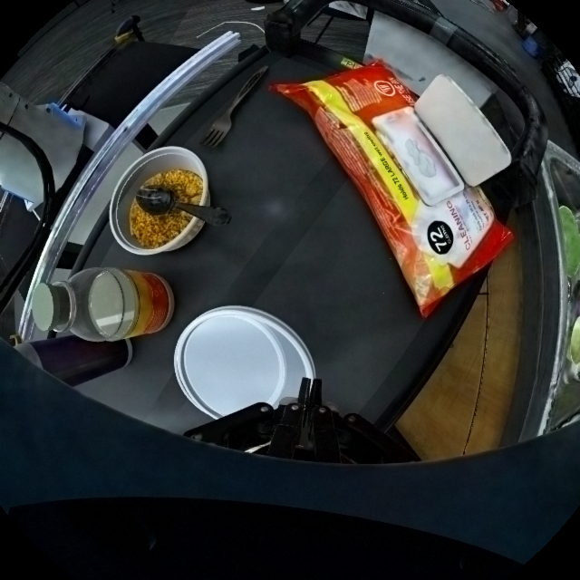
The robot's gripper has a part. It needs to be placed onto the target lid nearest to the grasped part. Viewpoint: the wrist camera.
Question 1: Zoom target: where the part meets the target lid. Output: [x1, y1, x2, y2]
[130, 200, 440, 510]
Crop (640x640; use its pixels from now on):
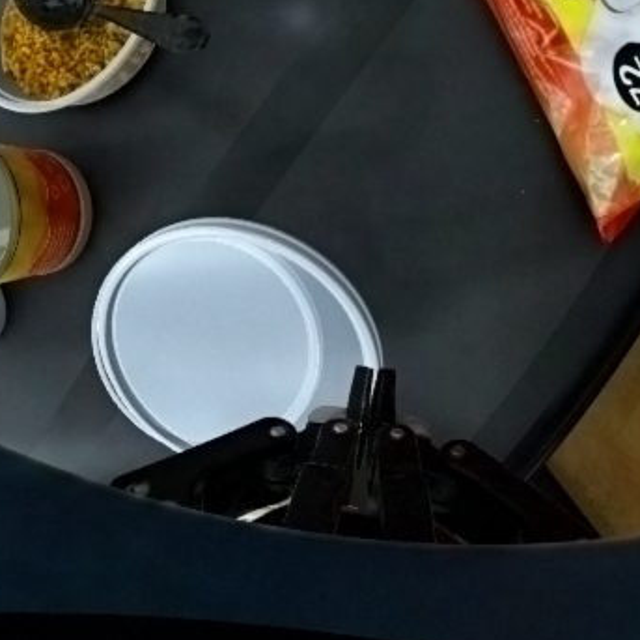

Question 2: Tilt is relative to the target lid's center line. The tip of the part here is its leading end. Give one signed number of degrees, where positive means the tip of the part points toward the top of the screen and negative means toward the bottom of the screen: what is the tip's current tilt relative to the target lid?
14.1

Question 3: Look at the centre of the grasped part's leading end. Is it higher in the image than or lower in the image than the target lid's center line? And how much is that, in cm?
higher, 0.78 cm

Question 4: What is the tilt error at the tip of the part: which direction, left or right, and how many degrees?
Right, 6.6°

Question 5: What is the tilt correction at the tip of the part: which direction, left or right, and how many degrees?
Left, 6.6°

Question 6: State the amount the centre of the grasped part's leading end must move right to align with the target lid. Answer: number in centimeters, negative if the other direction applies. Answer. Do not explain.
-2.47

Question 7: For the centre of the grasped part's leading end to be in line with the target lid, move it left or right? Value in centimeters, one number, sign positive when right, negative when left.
-2.47

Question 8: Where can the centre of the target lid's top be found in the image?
(199, 349)

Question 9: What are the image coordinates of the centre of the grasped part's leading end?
(233, 359)

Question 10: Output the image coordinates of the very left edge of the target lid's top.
(91, 340)

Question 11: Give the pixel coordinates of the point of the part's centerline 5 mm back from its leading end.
(229, 366)

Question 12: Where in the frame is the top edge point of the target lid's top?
(196, 227)

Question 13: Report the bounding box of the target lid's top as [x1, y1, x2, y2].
[91, 228, 321, 455]

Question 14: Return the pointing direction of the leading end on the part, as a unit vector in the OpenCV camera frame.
[0.13, -0.22, 0.97]

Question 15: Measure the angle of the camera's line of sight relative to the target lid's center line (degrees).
22.6 degrees

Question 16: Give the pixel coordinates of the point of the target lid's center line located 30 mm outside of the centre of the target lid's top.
(181, 368)

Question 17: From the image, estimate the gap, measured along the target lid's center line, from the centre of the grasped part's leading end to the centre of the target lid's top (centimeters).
3.74 cm

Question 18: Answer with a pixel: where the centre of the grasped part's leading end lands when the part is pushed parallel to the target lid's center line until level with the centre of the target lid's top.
(248, 336)

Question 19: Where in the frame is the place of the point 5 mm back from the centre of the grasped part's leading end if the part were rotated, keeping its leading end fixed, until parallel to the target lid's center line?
(231, 363)
